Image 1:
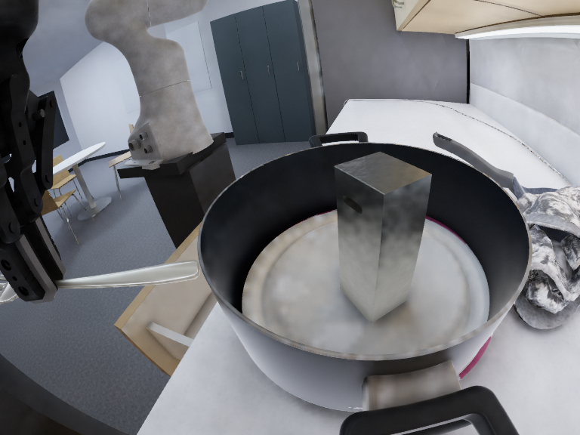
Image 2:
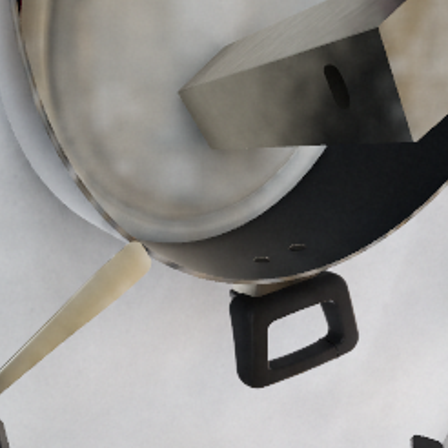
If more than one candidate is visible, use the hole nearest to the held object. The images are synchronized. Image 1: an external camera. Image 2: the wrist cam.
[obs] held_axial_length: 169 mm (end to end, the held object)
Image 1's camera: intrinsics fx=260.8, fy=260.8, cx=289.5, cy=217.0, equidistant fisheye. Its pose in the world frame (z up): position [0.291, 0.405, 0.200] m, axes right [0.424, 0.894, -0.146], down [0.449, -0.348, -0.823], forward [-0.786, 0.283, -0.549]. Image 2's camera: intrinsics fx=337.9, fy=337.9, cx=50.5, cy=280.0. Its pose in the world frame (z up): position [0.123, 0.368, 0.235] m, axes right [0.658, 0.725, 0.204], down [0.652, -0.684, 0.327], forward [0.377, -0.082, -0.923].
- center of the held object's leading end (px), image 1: (199,267)
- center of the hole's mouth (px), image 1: (352,204)
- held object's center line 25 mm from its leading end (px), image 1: (151,274)
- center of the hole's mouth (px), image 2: (337,87)
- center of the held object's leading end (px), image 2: (145,251)
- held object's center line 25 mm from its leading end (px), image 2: (97,295)
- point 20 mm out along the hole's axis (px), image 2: (293,128)
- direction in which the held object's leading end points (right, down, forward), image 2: [0.74, -0.65, 0.13]
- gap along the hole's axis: 87.7 mm
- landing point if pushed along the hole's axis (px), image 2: (327,83)
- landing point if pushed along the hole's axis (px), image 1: (349,207)

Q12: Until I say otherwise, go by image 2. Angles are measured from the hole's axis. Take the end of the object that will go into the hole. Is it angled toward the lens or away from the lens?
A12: Away from the lens

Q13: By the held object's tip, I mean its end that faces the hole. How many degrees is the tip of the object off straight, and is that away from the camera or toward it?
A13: 12°, away from the camera

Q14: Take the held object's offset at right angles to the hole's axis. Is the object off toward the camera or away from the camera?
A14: away from the camera
